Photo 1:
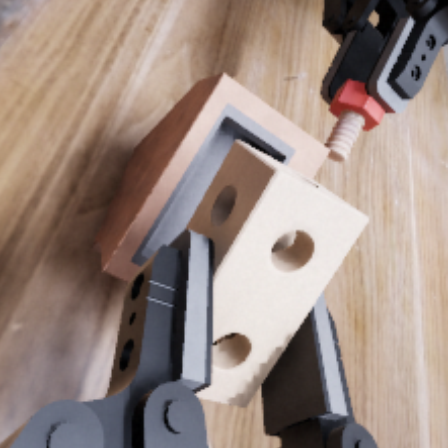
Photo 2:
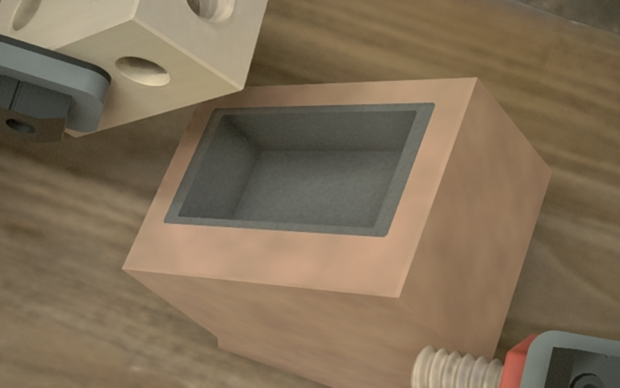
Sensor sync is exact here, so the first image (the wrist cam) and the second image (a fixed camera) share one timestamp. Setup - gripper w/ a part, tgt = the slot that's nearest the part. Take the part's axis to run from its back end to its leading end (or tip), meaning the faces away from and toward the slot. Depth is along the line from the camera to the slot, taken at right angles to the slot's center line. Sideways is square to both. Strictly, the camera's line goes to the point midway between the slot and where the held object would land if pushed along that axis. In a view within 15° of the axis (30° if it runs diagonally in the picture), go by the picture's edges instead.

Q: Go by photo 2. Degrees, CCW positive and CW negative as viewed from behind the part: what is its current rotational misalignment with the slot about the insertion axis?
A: 5°
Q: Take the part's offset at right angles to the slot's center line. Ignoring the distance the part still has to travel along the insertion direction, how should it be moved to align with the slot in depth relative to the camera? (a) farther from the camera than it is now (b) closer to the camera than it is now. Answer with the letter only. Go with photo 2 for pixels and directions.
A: b
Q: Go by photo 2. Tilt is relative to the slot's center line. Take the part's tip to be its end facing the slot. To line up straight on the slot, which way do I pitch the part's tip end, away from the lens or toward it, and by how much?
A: Away from the lens, 4°
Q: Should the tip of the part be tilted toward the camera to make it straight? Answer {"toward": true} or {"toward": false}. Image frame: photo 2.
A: {"toward": false}
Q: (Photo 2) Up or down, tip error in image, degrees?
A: Up 9°
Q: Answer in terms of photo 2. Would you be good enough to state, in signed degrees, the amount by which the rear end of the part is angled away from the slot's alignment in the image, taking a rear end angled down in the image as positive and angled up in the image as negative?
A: +9°
